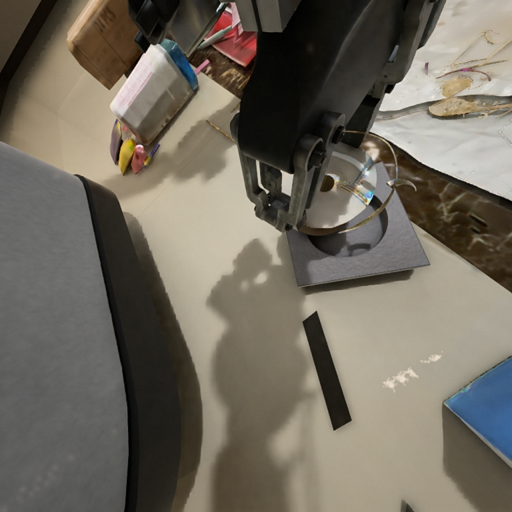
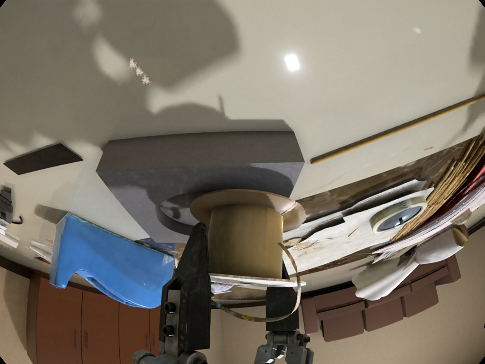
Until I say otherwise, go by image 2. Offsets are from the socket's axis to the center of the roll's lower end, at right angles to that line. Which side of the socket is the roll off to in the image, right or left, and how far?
Right, 27 mm
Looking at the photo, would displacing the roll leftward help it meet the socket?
Yes
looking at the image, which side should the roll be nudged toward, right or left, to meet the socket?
left
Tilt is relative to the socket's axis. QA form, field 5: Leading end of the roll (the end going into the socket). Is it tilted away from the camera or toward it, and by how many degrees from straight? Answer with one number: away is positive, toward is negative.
-4°
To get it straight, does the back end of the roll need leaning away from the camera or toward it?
Toward the camera
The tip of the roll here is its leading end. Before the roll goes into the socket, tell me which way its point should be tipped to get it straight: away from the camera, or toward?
Away
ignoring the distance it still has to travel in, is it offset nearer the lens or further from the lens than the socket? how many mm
nearer the lens, 18 mm
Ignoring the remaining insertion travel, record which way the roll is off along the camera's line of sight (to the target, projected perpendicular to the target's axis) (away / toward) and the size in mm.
Toward, 18 mm
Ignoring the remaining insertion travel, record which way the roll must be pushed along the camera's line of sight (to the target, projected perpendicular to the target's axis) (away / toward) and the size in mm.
Away, 18 mm
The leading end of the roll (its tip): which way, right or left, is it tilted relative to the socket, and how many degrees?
Right, 10°
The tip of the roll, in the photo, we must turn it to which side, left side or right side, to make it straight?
left
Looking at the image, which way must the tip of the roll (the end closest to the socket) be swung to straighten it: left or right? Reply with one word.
left
